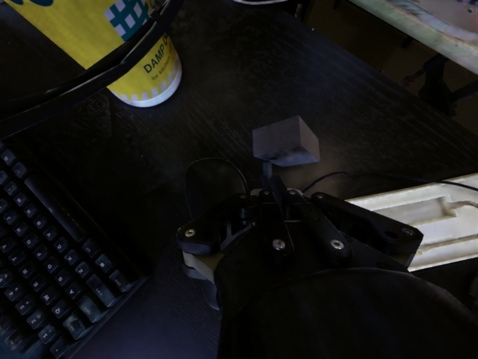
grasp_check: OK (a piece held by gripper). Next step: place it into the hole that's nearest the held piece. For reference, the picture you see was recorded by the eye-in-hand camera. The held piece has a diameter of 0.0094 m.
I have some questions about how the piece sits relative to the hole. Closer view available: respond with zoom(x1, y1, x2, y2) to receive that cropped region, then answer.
zoom(210, 110, 310, 210)
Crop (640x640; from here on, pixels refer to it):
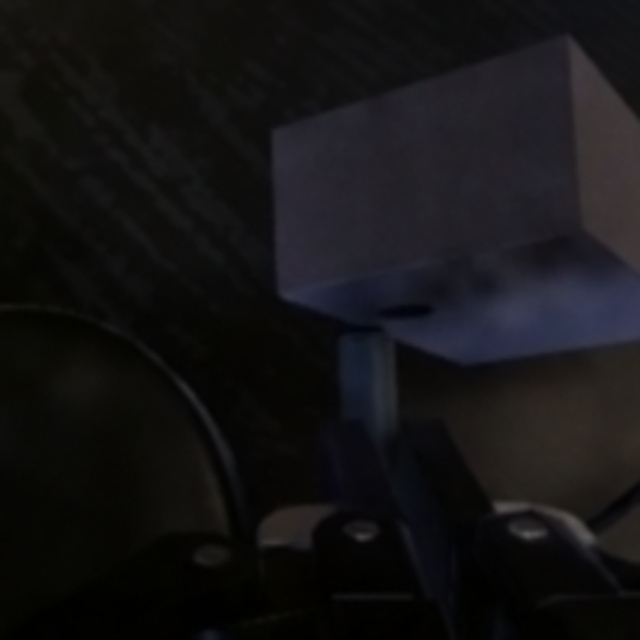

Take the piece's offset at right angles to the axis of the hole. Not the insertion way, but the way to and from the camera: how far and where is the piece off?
3.5 mm too close to the camera

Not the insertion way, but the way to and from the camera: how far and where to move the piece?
3.5 mm farther from the camera
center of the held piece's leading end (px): (365, 327)
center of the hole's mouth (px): (405, 312)
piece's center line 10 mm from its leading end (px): (368, 385)
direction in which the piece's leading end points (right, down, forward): [-0.03, -0.99, 0.11]
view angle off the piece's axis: 78 deg
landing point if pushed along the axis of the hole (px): (364, 309)
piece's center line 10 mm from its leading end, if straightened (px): (367, 385)
